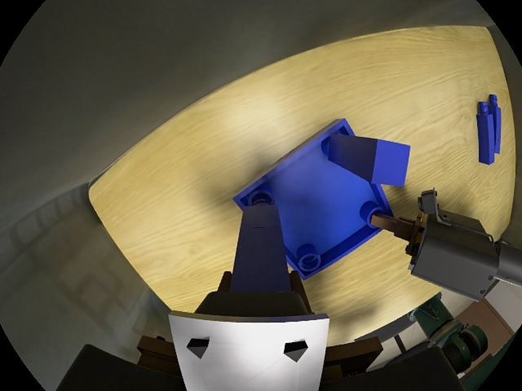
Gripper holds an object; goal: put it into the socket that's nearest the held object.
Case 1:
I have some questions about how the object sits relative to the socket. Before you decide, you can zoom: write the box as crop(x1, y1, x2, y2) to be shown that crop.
crop(210, 150, 320, 260)
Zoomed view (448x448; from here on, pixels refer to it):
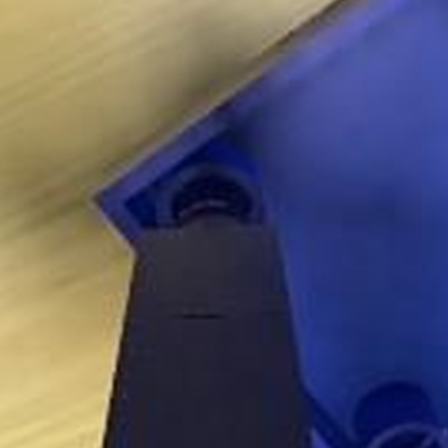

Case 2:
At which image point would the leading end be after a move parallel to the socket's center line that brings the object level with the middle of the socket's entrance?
(213, 198)

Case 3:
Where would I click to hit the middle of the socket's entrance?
(211, 215)

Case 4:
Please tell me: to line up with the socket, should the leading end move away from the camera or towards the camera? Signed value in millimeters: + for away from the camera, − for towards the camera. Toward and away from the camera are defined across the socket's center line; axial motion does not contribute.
5

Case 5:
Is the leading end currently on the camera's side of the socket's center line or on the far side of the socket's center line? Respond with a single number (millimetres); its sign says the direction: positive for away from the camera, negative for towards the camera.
-5

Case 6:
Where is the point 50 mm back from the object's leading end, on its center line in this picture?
(212, 349)

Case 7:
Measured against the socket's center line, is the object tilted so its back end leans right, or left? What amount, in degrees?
right, 1°

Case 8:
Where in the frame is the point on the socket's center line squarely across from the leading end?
(209, 257)

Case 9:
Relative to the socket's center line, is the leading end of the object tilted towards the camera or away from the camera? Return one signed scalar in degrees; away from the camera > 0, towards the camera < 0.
-4

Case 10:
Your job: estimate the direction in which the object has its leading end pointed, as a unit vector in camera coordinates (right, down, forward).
[0.00, -0.38, 0.92]

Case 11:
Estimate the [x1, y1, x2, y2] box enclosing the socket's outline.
[168, 174, 254, 254]

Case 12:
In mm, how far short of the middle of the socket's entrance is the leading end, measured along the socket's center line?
Unclear from this far: roughly 23 to 47 mm. A closer look would settle it.

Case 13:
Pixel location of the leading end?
(212, 237)
